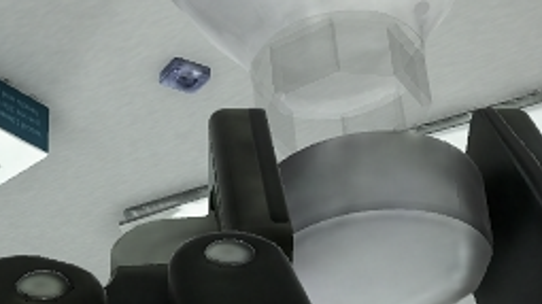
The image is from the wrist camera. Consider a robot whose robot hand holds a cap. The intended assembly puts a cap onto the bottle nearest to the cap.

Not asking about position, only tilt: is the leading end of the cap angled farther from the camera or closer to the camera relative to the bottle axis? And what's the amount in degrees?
2° farther

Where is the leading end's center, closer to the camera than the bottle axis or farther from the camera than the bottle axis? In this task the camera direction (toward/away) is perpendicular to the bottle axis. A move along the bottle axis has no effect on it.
Closer

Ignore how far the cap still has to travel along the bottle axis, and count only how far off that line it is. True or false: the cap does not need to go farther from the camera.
False
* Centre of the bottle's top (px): (343, 118)
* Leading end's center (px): (365, 195)
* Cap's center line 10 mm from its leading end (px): (373, 261)
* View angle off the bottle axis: 55°
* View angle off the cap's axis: 57°
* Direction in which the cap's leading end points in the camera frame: [0.00, -0.87, 0.49]
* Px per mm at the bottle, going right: 7.3
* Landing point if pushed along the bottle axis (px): (352, 91)
